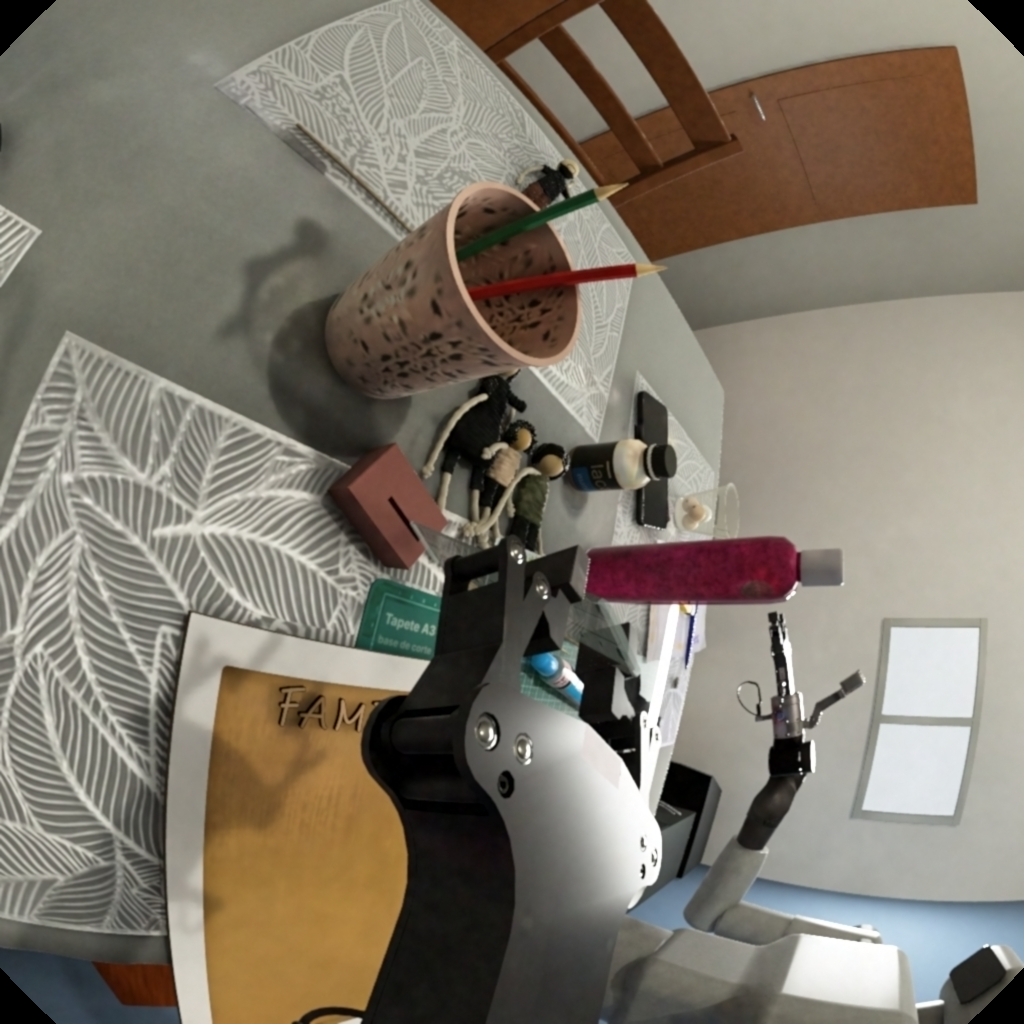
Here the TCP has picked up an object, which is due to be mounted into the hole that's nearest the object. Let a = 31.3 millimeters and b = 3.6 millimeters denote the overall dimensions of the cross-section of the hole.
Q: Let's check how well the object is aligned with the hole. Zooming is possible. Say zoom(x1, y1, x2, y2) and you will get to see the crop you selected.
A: zoom(370, 420, 610, 660)
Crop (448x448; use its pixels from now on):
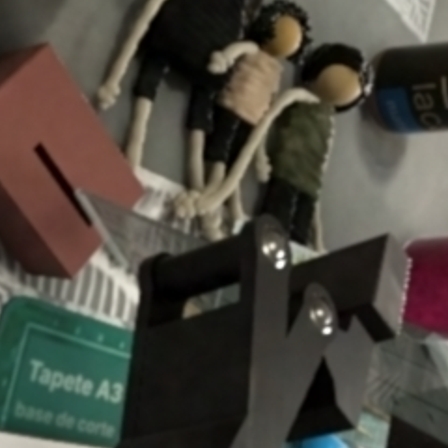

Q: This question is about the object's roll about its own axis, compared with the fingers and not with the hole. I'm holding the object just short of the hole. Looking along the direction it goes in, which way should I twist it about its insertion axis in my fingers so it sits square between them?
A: Counterclockwise

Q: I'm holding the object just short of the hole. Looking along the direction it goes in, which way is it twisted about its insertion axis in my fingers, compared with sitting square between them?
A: Clockwise

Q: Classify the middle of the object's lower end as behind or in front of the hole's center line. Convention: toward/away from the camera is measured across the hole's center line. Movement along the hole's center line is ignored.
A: behind

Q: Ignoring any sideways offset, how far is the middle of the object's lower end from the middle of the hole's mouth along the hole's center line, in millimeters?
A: 2.7 mm

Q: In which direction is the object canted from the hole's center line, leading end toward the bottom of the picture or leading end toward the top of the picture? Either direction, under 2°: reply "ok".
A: up

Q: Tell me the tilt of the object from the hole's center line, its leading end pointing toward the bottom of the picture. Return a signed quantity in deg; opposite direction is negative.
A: -8

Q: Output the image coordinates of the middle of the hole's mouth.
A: x=65, y=185

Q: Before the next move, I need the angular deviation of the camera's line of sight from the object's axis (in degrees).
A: 21°

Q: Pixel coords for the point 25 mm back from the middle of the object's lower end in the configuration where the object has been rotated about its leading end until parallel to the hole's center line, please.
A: x=153, y=230

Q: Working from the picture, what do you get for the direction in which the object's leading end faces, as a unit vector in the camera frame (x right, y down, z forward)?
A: [-0.48, -0.11, 0.87]

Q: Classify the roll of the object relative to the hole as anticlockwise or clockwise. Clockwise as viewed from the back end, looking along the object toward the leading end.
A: clockwise

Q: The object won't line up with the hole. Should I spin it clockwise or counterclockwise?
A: Spin it 6° counterclockwise.

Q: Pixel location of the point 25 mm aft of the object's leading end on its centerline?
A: x=127, y=243

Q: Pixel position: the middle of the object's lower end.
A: x=99, y=228

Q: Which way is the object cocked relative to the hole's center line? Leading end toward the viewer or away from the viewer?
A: away

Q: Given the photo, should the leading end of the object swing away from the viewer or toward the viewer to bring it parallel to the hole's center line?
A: toward

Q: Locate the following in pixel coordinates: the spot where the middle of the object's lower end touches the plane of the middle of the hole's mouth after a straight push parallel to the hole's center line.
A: x=94, y=228
